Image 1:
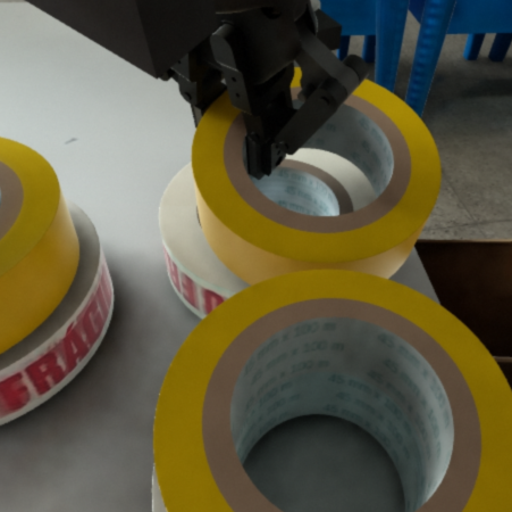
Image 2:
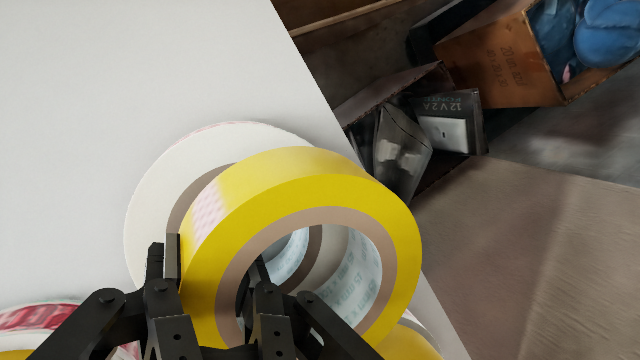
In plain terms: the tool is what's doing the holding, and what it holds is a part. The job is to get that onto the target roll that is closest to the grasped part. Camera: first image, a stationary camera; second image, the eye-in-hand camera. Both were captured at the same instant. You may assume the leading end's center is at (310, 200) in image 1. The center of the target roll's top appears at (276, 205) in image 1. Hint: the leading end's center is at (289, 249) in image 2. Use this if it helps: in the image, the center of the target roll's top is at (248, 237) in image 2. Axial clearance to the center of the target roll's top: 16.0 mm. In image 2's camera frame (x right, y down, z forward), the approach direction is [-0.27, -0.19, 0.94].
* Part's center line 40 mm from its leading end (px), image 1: (318, 155)
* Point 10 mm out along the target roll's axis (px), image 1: (276, 193)
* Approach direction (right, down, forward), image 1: [-0.07, 0.71, 0.70]
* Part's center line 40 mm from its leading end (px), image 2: (312, 290)
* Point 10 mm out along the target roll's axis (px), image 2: (249, 243)
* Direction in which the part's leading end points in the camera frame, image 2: [-0.36, -0.37, 0.85]
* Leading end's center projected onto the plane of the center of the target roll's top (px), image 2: (284, 239)
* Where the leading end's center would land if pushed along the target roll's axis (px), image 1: (308, 220)
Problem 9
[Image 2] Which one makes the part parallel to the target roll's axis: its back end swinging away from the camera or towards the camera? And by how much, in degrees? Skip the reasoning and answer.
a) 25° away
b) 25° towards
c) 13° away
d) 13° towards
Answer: d
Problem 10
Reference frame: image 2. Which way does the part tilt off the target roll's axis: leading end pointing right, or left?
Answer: Left
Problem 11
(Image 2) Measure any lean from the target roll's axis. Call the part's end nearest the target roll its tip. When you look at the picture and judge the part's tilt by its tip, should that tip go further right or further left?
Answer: The tip should go further right.
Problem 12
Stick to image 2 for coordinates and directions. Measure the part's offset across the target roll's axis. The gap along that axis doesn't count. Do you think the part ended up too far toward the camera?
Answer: No
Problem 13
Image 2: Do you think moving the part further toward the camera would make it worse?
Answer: No
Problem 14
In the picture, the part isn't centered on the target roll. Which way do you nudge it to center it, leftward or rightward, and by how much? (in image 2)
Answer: Leftward, 20 mm
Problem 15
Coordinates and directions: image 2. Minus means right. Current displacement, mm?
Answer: -20 mm
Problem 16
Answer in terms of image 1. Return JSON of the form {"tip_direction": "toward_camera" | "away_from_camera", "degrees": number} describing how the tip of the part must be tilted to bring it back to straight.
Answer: {"tip_direction": "toward_camera", "degrees": 13}
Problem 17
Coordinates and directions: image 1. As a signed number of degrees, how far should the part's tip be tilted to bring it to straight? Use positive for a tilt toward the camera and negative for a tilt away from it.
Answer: +13°
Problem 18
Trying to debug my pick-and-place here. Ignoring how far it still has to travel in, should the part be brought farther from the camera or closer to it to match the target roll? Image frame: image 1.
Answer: Farther
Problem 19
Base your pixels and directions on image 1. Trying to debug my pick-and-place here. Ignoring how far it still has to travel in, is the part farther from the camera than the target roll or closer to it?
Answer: Closer
